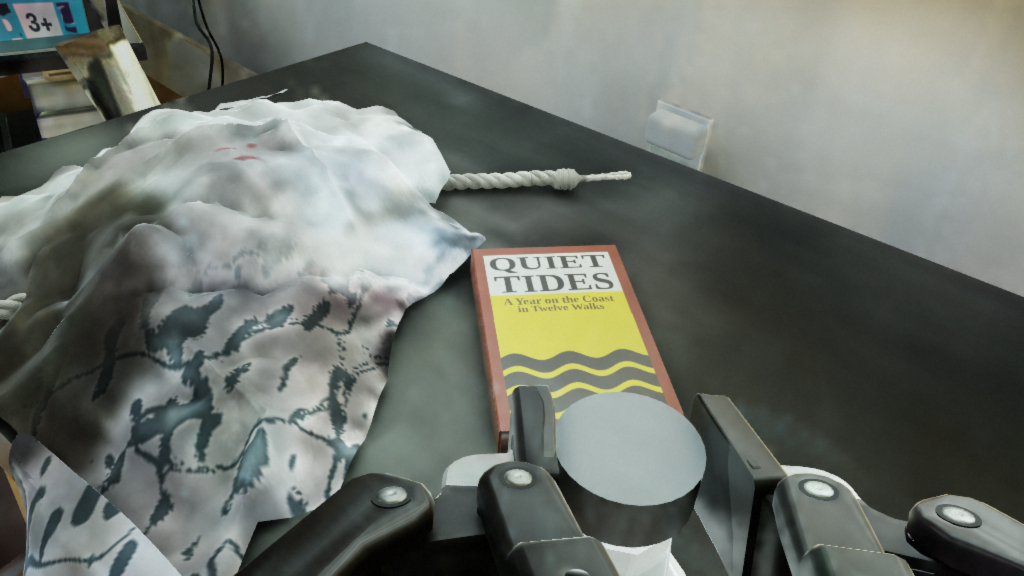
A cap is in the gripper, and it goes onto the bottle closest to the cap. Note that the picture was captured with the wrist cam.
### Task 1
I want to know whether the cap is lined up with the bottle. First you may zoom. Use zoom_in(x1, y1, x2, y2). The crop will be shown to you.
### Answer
zoom_in(510, 326, 760, 576)
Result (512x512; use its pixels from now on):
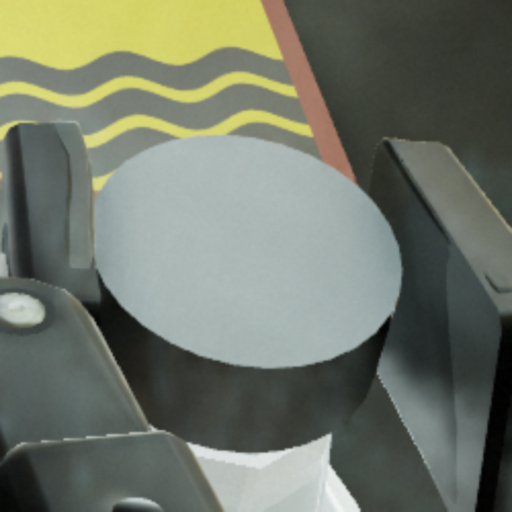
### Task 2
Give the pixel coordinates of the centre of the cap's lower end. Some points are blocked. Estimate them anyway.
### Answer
(226, 326)
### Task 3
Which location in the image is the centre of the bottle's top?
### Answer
(221, 367)
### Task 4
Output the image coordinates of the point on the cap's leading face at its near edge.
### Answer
(198, 446)
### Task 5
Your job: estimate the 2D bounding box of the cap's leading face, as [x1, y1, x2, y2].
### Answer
[77, 217, 376, 453]
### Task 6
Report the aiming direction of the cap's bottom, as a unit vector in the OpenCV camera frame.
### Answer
[-0.06, 0.81, 0.58]
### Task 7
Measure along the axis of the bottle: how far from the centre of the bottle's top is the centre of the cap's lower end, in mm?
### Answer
10.2 mm
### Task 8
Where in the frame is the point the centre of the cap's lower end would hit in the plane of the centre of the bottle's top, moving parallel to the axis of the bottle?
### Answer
(211, 392)
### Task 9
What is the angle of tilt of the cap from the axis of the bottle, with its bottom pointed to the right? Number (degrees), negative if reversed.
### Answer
1
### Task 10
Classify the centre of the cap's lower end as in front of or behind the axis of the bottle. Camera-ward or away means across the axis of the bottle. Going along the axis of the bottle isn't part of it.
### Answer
In front
